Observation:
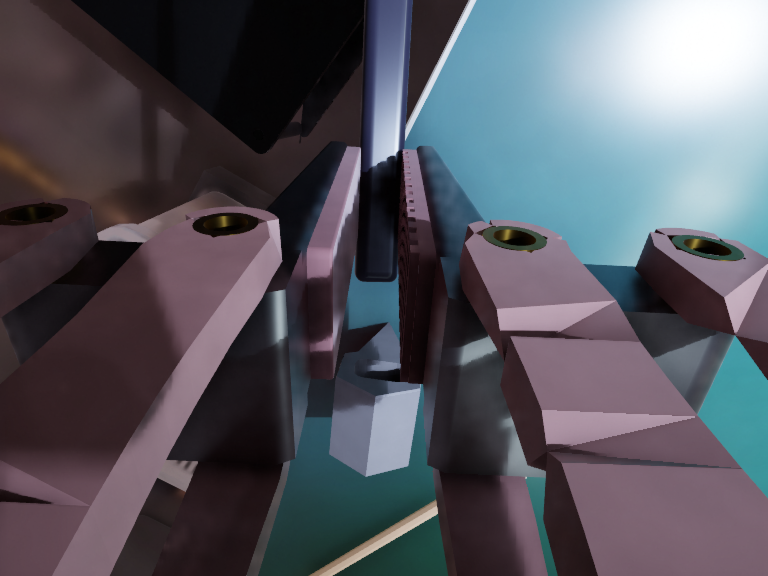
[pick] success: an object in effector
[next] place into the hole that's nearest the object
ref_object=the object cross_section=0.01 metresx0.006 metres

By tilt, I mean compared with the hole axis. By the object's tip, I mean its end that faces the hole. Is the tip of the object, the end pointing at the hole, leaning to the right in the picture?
Yes

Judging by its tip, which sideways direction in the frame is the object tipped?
Right

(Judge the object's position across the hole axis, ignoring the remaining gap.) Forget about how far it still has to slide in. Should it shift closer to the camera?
Yes

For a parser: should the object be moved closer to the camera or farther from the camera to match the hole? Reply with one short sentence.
It should be moved closer to the camera.

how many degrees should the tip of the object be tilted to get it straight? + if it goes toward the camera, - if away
-10°

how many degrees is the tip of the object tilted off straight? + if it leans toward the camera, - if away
+10°

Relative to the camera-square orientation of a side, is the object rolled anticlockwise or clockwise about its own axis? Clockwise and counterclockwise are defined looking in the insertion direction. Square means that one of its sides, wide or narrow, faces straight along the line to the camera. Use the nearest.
Anticlockwise

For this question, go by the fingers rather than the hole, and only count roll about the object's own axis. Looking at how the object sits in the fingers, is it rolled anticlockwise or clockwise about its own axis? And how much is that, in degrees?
Anticlockwise, 10°

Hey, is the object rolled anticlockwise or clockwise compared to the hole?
Anticlockwise
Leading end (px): (375, 281)
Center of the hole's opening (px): (380, 369)
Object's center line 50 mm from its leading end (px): (386, 54)
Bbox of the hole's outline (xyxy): [353, 358, 406, 381]
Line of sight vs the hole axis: 59°
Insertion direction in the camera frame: [-0.11, 0.93, 0.36]
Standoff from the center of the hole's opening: 21.6 mm
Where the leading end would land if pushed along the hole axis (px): (366, 360)
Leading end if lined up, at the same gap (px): (390, 288)
